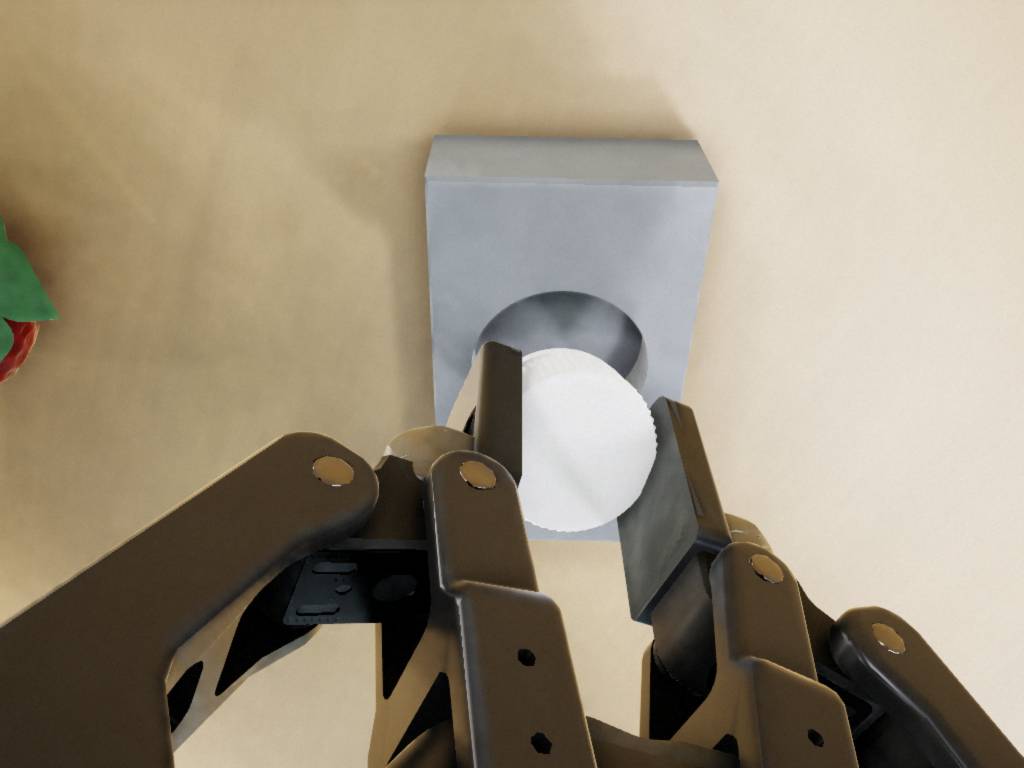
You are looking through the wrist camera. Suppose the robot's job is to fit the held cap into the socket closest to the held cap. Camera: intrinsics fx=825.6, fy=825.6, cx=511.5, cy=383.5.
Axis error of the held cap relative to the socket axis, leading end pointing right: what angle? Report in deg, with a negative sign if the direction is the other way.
-11
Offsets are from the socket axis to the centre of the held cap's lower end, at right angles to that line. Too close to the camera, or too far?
Too far.
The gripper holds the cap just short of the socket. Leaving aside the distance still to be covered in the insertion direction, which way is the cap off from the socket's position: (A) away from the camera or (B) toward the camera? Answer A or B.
A
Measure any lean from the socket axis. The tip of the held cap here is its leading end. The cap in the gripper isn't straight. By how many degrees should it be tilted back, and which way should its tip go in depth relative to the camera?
22°, tip toward the camera
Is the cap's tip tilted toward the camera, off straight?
No.
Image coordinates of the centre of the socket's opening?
(559, 368)
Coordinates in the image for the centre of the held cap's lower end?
(556, 427)
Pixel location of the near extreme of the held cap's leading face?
(545, 349)
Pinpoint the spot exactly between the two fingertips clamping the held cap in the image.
(569, 409)
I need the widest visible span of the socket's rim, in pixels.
176 px
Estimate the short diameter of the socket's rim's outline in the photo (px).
145 px
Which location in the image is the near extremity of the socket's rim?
(554, 291)
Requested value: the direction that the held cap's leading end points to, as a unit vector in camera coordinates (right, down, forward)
[-0.15, -0.21, 0.97]
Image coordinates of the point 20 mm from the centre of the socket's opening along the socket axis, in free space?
(564, 428)
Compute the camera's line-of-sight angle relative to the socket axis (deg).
34°
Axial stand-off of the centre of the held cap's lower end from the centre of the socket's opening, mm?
16 mm
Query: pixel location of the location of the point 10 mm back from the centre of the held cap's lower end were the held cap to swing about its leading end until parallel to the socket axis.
(559, 461)
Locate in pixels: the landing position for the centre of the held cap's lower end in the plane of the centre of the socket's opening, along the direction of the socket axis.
(553, 380)
